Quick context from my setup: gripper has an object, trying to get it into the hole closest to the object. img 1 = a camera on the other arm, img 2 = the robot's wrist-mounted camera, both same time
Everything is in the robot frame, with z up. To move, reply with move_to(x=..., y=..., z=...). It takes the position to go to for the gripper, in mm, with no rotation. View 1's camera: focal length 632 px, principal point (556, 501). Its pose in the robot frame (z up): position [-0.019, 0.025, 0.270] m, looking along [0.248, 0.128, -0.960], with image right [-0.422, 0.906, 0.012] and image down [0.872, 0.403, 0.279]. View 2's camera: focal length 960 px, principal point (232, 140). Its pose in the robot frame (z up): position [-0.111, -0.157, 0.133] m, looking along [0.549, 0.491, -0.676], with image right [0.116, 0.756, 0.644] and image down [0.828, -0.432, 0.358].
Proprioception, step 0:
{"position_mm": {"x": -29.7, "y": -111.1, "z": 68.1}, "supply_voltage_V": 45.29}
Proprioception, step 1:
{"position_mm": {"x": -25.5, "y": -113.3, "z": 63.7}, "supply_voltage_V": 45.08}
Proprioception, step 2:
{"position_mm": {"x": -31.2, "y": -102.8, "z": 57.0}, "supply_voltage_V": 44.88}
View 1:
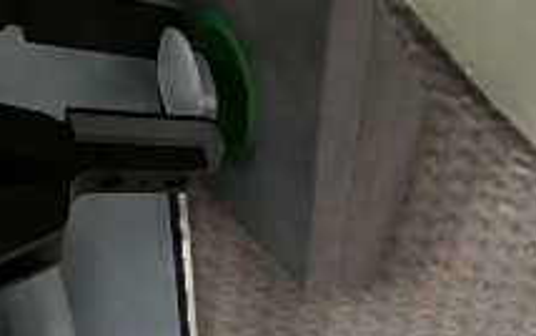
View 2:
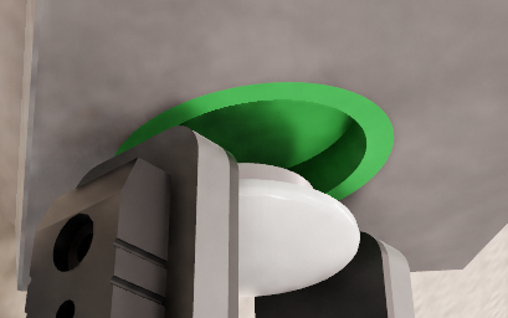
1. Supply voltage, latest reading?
44.88 V
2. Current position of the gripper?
{"x": -31.2, "y": -102.8, "z": 57.0}
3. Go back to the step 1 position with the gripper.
move_to(x=-25.5, y=-113.3, z=63.7)
